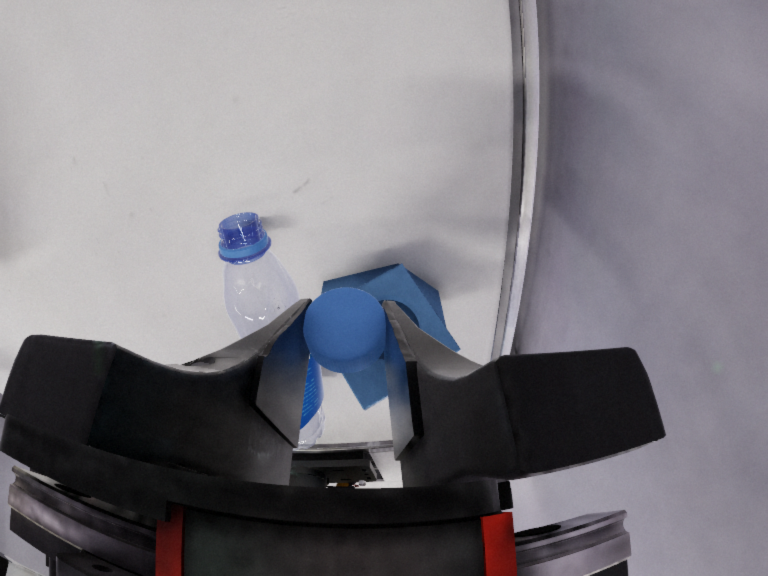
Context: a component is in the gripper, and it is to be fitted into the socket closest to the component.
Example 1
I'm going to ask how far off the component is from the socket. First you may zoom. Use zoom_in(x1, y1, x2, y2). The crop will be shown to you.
zoom_in(240, 240, 480, 480)
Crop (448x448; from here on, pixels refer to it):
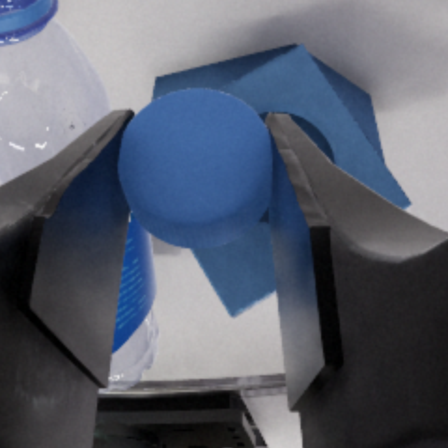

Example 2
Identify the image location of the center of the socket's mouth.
(276, 161)

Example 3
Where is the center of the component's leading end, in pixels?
(199, 179)

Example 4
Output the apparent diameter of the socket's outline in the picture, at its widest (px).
125

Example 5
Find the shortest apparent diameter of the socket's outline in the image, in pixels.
120

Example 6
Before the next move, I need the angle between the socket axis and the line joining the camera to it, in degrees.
15

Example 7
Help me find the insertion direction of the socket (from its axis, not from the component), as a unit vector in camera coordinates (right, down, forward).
[-0.02, 0.37, 0.93]

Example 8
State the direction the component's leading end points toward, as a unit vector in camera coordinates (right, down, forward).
[0.00, 0.57, 0.82]

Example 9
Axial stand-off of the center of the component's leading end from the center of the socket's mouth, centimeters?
4.4 cm

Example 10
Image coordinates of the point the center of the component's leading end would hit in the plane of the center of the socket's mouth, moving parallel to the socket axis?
(213, 215)

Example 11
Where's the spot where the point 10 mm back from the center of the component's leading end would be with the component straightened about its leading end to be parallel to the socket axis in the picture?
(194, 167)

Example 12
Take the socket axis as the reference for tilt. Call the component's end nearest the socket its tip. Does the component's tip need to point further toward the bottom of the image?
No

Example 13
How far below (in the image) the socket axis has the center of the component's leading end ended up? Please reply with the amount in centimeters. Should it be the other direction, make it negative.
+1.6

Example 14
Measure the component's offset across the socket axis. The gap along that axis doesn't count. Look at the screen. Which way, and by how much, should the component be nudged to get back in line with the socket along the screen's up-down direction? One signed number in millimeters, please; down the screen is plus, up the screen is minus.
-16 mm
